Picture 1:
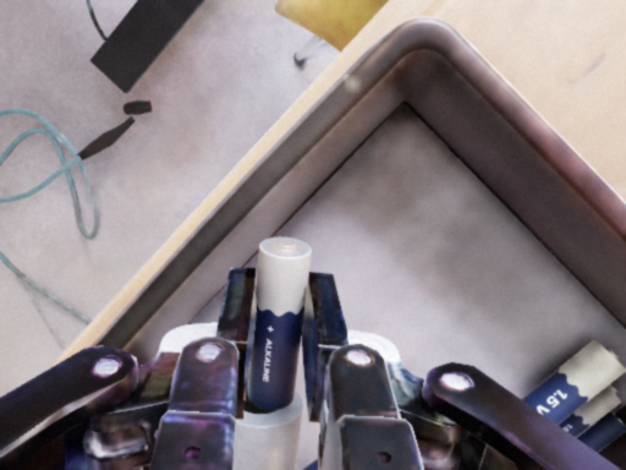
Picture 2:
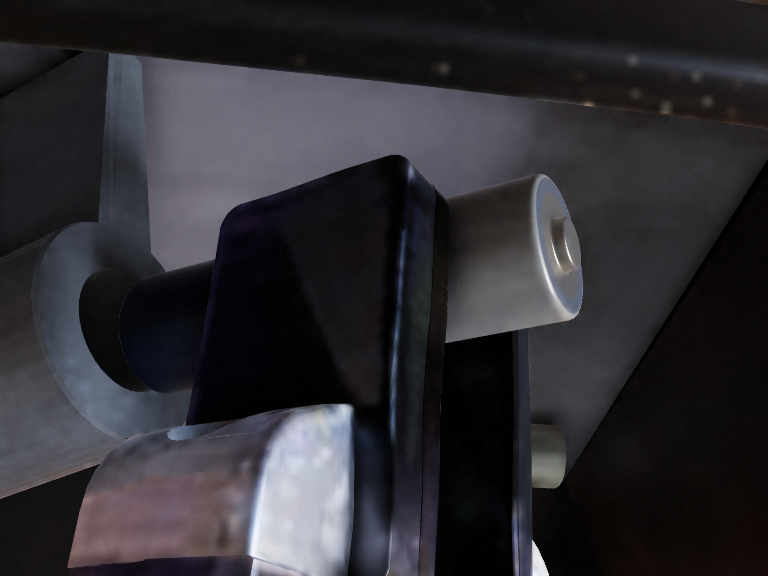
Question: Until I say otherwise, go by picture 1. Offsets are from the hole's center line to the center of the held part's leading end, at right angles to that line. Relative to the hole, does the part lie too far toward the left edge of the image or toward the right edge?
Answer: It lies too far toward the right edge.
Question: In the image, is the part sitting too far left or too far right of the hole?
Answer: Right
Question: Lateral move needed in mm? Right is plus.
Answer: -3.5 mm
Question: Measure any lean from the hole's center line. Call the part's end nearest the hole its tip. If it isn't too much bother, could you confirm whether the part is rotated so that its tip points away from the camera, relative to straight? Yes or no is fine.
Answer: Yes
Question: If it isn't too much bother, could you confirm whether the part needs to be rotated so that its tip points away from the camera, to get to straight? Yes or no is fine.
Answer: No
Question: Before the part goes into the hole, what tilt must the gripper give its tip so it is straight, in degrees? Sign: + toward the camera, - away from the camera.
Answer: +10°
